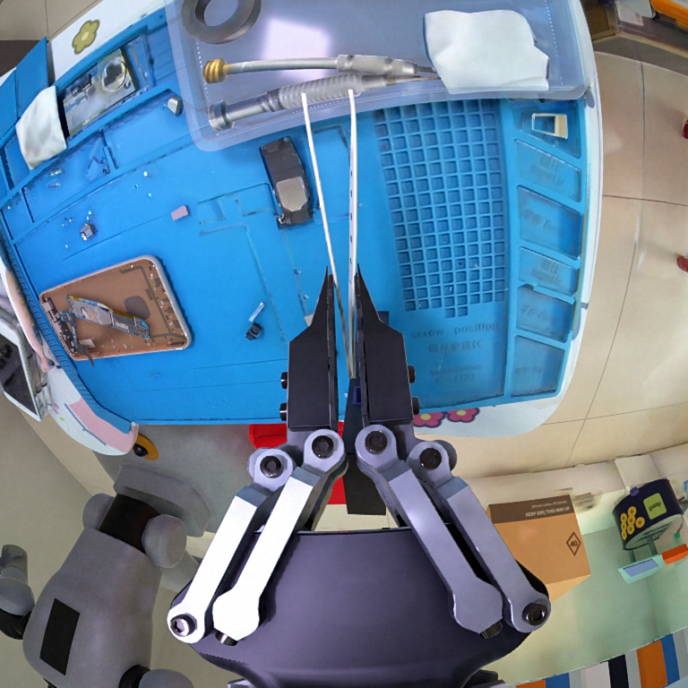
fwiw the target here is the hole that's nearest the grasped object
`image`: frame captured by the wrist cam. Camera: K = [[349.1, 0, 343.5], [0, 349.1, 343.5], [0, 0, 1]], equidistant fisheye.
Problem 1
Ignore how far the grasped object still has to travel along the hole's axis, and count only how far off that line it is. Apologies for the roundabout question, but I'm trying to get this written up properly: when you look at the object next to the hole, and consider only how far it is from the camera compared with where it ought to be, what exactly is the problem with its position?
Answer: It's too far from the camera

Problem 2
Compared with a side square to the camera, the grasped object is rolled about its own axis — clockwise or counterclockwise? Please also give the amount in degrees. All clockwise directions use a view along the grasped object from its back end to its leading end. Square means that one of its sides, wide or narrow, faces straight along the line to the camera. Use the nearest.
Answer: Counterclockwise, 4°

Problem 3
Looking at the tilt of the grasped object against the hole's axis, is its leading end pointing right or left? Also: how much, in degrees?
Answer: 0°

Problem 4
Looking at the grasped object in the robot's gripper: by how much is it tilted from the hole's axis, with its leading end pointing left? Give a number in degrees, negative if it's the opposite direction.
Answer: 0

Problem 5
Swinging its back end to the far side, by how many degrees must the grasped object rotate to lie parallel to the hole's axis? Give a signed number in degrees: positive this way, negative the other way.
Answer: -1

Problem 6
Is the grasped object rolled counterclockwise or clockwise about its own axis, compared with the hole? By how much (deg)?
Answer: Counterclockwise, 12°

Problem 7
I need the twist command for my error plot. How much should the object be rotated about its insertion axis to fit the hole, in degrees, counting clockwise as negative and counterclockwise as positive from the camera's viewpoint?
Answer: -12°
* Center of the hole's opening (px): (361, 395)
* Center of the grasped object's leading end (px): (351, 373)
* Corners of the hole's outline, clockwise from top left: (355, 387), (368, 388), (366, 402), (353, 402)
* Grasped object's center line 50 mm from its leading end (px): (342, 262)
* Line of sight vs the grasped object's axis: 51°
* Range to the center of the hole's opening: 15.6 cm
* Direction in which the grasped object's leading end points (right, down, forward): [0.07, 0.83, 0.56]
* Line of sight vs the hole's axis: 47°
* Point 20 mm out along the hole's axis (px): (359, 359)

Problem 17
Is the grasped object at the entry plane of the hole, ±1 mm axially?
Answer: No
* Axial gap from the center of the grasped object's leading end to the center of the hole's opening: 12 mm
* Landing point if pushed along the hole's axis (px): (352, 393)
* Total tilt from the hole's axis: 1°
